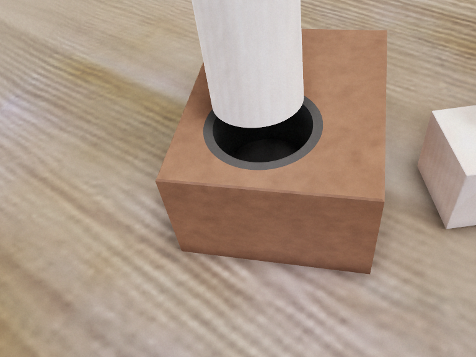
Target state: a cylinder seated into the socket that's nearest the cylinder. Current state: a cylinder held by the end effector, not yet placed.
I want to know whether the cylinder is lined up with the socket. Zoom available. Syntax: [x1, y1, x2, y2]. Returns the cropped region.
[180, 0, 390, 210]
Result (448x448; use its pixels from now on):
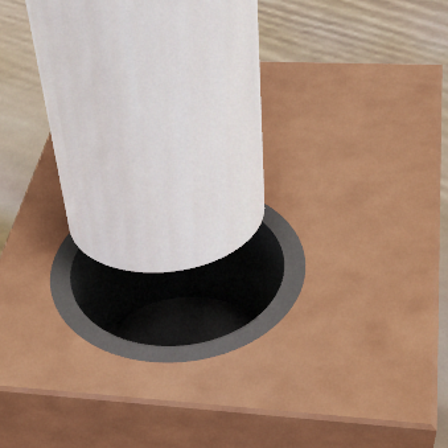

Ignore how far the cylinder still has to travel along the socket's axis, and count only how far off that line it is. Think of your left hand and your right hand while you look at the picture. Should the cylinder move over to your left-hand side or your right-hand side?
It should move over to the right-hand side.

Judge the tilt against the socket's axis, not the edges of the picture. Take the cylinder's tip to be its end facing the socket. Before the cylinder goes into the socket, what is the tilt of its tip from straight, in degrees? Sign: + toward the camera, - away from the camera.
+6.6°

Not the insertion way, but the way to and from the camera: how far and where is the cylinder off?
7 mm too far from the camera

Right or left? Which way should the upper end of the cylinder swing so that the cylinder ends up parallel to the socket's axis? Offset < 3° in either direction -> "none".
none
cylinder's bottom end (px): (166, 213)
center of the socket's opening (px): (176, 266)
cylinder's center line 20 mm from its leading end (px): (152, 92)
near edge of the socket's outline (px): (184, 345)
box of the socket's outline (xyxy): [70, 197, 283, 345]
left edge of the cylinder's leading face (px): (69, 225)
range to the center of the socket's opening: 15.4 cm
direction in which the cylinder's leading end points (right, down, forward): [0.12, 0.73, 0.68]
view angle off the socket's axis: 46.6°
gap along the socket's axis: 4 mm
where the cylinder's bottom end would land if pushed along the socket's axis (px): (168, 235)
